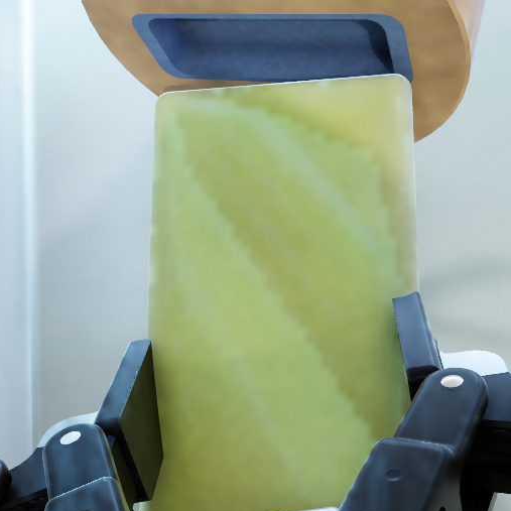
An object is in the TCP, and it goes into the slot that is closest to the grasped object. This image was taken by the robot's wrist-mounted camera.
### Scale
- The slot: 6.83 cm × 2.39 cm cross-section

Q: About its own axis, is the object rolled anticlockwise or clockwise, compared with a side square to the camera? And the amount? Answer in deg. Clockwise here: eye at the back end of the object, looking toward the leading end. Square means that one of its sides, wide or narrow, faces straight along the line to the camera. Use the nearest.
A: 9° anticlockwise
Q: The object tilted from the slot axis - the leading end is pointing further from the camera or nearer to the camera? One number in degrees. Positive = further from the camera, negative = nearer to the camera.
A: -4
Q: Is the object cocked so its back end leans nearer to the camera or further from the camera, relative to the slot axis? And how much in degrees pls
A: 4° further
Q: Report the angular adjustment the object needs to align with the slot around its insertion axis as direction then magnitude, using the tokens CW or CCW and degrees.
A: CCW 9
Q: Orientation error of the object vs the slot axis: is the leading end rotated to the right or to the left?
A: left
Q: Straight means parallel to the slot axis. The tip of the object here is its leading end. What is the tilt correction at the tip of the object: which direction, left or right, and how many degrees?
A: Right, 17°
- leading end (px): (284, 97)
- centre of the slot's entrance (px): (268, 50)
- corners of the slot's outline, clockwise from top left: (142, 18), (382, 19), (397, 83), (179, 74)
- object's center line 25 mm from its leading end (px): (284, 184)
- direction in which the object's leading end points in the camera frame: [0.00, -0.98, 0.20]
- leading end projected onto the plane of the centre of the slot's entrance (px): (295, 62)
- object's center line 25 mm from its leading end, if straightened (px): (258, 176)
